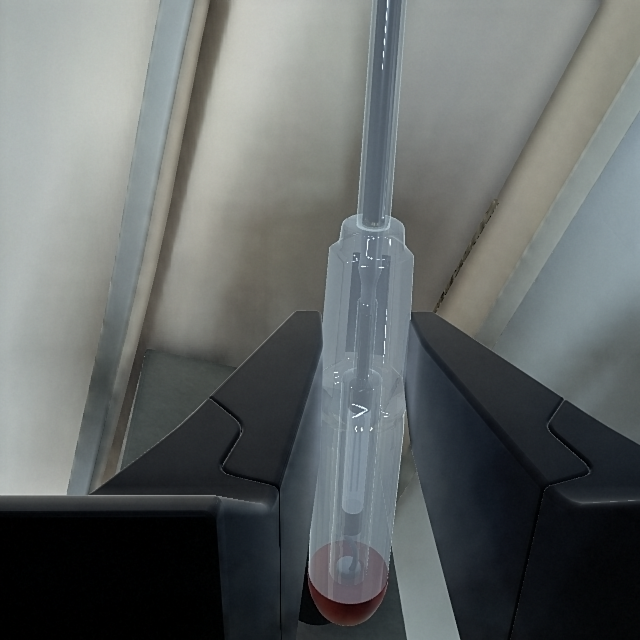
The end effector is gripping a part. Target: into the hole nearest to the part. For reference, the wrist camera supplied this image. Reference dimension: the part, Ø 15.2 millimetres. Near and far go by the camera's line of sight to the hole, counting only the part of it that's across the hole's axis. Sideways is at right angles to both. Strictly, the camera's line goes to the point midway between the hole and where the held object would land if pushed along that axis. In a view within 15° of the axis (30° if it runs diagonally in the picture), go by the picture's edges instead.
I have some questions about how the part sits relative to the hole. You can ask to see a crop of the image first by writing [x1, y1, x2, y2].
[240, 330, 550, 640]
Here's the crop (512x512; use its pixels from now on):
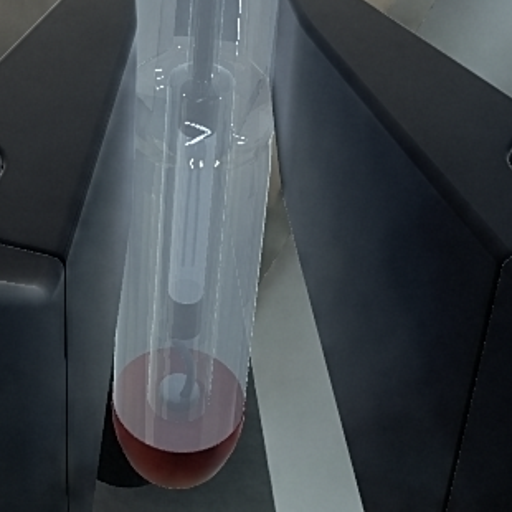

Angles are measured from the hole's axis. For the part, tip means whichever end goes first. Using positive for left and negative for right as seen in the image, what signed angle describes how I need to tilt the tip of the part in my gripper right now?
18°

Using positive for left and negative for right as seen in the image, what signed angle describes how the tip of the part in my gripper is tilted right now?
-18°

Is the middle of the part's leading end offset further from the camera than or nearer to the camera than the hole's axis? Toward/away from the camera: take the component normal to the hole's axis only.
Nearer
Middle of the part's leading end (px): (174, 448)
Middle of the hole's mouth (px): (118, 429)
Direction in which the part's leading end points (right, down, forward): [-0.03, 0.87, 0.49]
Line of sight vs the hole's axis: 37 degrees
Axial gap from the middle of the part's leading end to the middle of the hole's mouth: 15.2 mm
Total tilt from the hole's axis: 18 degrees
